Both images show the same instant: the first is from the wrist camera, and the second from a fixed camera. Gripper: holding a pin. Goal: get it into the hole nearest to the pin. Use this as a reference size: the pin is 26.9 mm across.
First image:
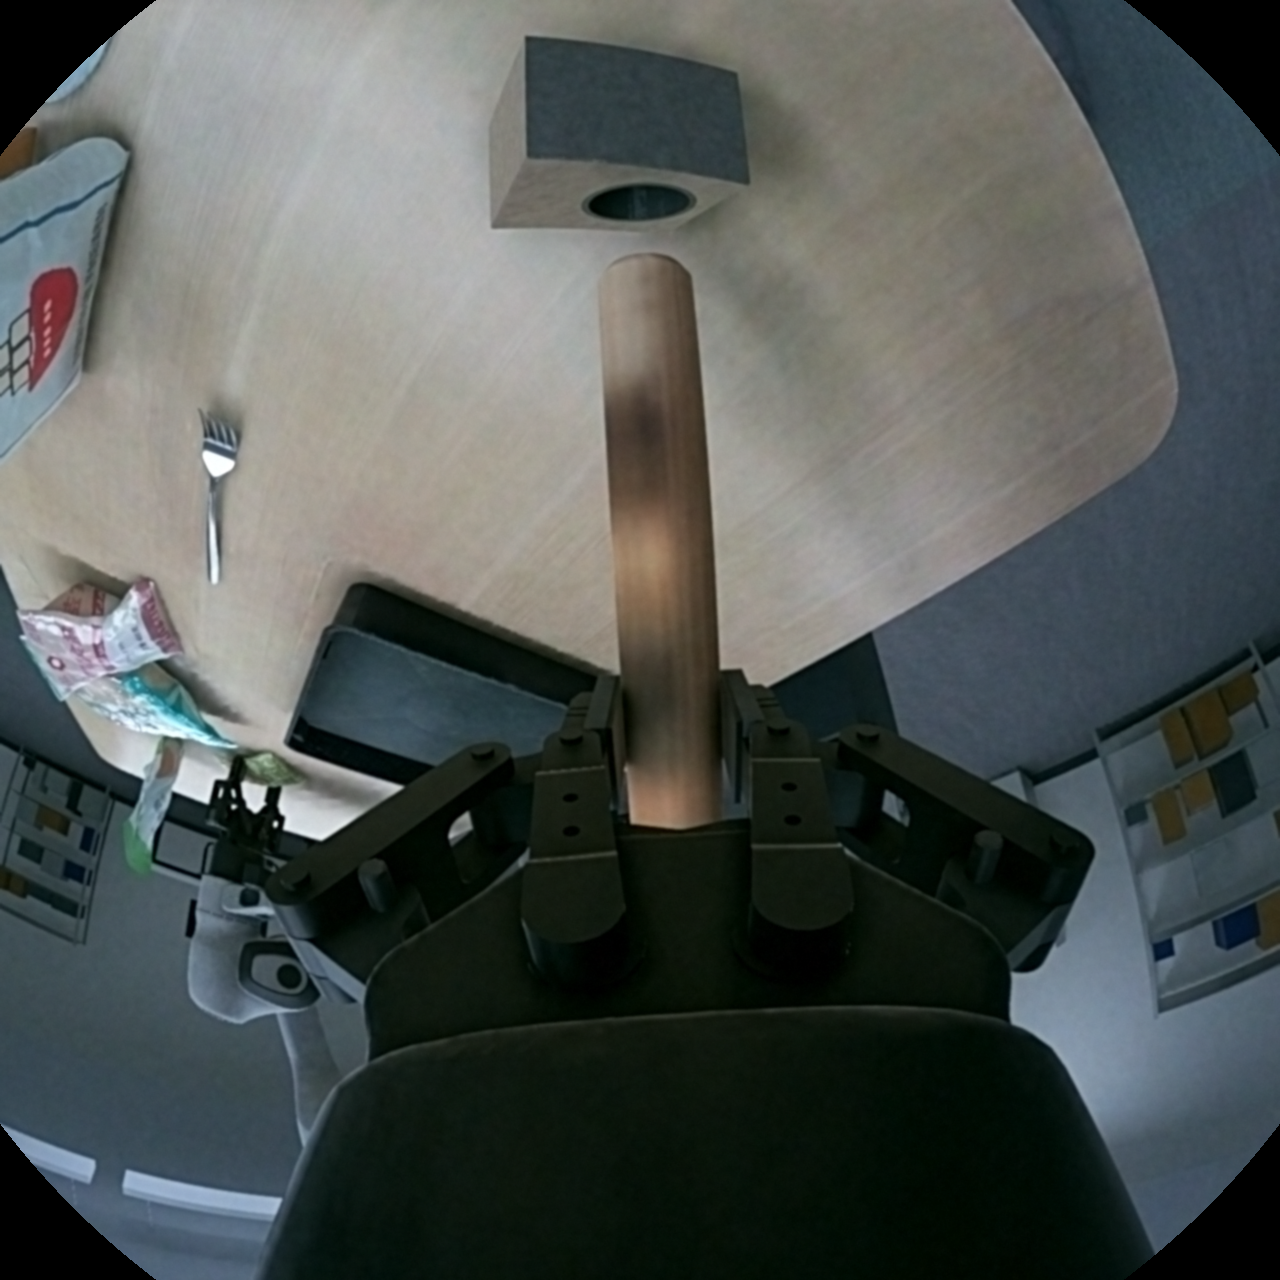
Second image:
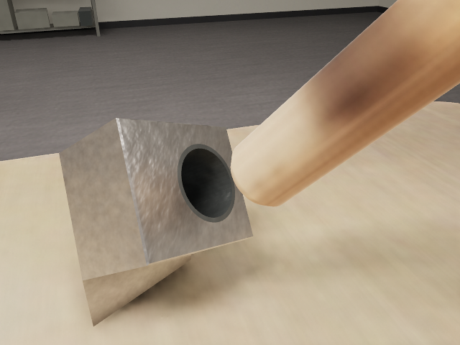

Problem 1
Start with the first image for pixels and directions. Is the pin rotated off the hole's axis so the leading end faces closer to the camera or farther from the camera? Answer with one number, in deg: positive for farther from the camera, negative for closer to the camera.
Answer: 16

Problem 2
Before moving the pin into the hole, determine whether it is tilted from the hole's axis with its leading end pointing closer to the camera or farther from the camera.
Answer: farther

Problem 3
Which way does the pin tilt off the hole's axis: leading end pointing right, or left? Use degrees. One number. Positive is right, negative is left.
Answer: -1

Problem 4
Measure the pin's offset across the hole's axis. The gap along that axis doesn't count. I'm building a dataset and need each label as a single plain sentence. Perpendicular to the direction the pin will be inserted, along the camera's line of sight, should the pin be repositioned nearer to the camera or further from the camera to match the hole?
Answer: It should be repositioned nearer to the camera.

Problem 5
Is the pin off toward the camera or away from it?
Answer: away

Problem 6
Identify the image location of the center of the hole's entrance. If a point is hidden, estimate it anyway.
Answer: (639, 204)

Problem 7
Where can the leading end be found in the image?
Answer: (644, 272)

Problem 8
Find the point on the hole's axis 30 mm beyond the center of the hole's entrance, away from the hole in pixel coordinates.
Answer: (644, 298)

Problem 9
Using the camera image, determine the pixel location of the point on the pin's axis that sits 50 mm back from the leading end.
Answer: (655, 431)

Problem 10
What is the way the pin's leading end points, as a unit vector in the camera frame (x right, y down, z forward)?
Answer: [-0.06, -0.99, -0.13]

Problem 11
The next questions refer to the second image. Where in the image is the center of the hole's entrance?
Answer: (208, 182)

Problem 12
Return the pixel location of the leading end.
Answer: (254, 179)

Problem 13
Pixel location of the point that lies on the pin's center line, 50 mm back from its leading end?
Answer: (360, 95)

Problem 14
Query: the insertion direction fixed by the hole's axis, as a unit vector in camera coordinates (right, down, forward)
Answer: [-0.74, 0.28, 0.61]

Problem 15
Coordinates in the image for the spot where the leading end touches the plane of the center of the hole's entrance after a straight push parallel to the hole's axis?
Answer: (214, 192)

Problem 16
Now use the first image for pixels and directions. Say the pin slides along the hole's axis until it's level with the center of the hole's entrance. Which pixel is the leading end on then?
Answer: (640, 209)

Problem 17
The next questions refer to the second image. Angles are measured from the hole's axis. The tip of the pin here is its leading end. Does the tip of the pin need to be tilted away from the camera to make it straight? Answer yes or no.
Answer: no

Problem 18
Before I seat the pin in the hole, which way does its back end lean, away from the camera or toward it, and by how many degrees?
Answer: Toward the camera, by 3 degrees.
